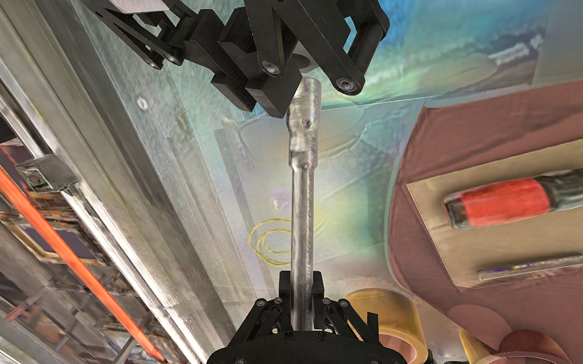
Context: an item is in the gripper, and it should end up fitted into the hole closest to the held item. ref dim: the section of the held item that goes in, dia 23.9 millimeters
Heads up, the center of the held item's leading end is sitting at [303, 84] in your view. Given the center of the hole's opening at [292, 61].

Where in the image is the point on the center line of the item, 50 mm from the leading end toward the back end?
[303, 156]
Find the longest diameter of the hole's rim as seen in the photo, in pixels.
36 px
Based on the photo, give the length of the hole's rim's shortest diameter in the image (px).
16 px
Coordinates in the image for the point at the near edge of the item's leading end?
[304, 75]
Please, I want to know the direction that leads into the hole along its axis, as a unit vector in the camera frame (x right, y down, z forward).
[0.07, -1.00, -0.06]
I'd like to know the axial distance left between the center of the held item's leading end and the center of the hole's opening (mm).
15.6 mm
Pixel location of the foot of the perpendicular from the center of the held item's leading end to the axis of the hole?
[291, 84]
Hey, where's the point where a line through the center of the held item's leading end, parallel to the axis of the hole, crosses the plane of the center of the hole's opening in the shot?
[305, 61]
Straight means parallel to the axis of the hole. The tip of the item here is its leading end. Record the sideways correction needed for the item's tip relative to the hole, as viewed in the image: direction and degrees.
Right, 3°
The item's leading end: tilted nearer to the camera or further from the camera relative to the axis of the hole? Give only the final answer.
Further
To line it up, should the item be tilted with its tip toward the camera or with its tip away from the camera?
Tilt it 7° with its tip toward the camera.
